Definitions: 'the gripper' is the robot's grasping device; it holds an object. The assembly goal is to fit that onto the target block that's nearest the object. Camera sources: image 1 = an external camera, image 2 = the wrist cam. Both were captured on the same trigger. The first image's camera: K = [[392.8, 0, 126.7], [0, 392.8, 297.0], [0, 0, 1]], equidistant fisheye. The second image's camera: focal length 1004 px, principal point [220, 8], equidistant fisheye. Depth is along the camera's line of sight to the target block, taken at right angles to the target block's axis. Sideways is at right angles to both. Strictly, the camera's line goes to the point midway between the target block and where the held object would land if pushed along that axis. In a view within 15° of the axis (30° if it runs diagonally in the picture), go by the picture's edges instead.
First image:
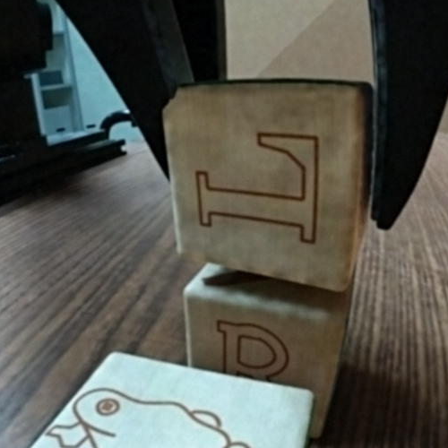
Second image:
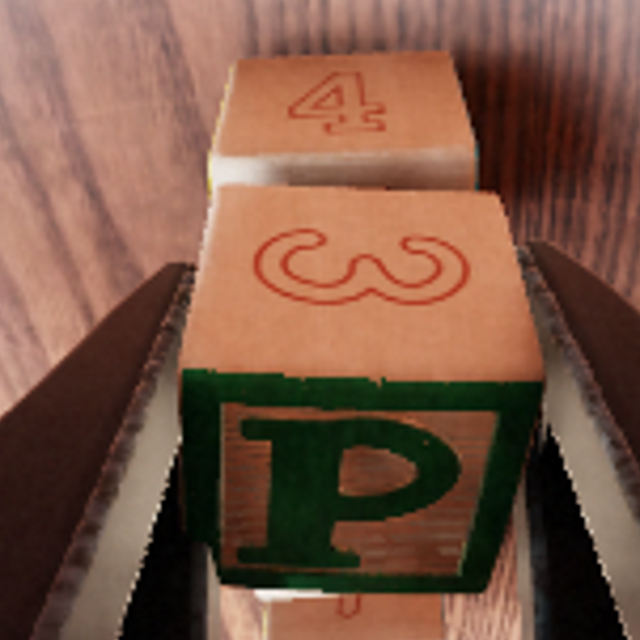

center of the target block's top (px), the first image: [281, 264]
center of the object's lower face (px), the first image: [282, 241]
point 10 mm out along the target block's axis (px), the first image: [283, 216]
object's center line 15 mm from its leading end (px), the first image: [283, 163]
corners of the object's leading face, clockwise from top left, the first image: [175, 260], [240, 207], [367, 227], [345, 296]
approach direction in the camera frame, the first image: [0.13, 0.86, 0.49]
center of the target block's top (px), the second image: [346, 269]
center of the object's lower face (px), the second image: [348, 298]
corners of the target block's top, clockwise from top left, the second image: [205, 159], [481, 148], [471, 364], [227, 371]
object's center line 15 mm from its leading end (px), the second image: [349, 390]
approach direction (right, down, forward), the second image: [0.10, -0.33, 0.94]
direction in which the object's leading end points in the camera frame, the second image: [0.10, -0.36, 0.93]
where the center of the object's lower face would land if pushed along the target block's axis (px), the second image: [348, 272]
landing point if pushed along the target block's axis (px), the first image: [281, 265]

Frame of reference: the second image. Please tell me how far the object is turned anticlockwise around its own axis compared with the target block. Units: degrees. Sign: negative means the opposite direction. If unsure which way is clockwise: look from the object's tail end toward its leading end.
-5.3

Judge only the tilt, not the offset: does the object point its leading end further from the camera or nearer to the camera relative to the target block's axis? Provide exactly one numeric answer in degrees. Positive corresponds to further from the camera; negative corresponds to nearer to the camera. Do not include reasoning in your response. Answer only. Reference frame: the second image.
-1.4

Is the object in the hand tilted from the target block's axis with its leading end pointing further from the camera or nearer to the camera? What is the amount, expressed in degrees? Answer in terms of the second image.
nearer, 1.4 degrees

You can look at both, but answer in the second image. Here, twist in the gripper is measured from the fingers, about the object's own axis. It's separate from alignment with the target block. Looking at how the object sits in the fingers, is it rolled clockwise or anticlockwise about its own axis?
clockwise
